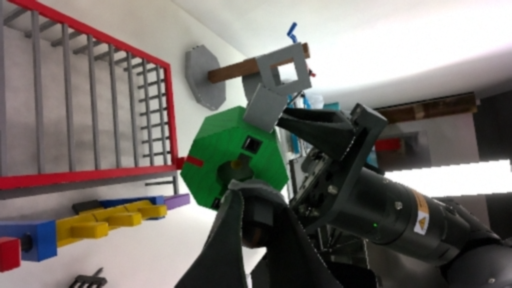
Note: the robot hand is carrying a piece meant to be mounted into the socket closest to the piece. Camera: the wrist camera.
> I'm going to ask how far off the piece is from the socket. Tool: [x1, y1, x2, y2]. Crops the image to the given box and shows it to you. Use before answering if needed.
[170, 110, 340, 280]
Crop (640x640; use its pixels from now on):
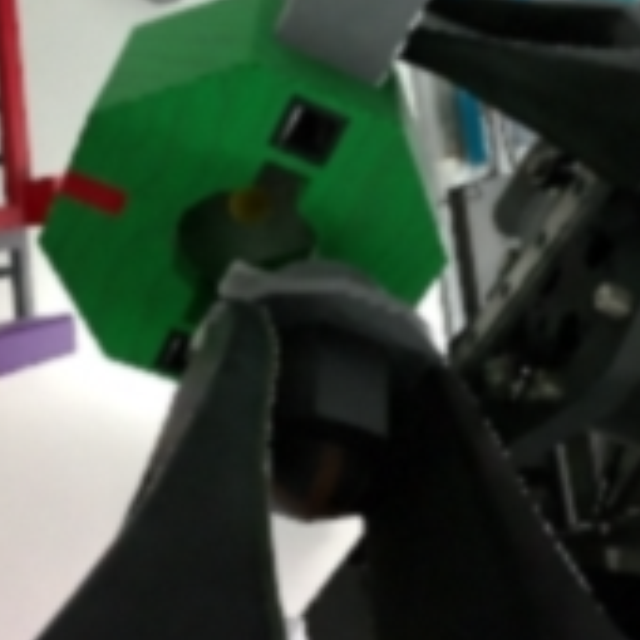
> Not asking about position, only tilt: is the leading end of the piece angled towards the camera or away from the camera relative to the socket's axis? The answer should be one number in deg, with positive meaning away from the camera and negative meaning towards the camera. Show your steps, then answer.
Leading end at [322, 302]
30 mm back along its center line: [311, 460]
If it were straight, that would be at [322, 436]
The difference has a component of 27.2 px away from the camera
At about 5.1 px/mm, that's 27.2 / 5.1 = 5.3 mm
Its rear end leans asin(5.3 / 30) = 10° that way, so its leading end points towards the camera
Answer: -10
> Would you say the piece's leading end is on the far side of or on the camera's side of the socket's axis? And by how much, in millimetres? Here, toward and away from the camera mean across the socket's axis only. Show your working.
Leading end at [322, 302], socket at [245, 251]
Gap along the axis ≈ 5.7 mm
Pushed straight in, it lands at [322, 281]
Its miss has a component of 25.8 px away from the camera
Scale that way ≈ 4.68 px/mm
Offset = 25.8 / 4.68 = 5.5 mm
Answer: far side, 5.5 mm
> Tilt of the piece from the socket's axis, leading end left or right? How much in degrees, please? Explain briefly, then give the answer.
Leading end at [322, 302]
30 mm back along its center line: [311, 460]
If it were straight, that would be at [322, 436]
The difference has a component of 9.3 px left
At about 7.01 px/mm, that's 9.3 / 7.01 = 1.3 mm
Its rear end leans asin(1.3 / 30) = 2° that way, so its leading end points right
Answer: right, 2°
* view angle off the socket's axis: 35°
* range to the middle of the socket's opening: 15.7 cm
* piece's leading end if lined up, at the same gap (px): [242, 271]
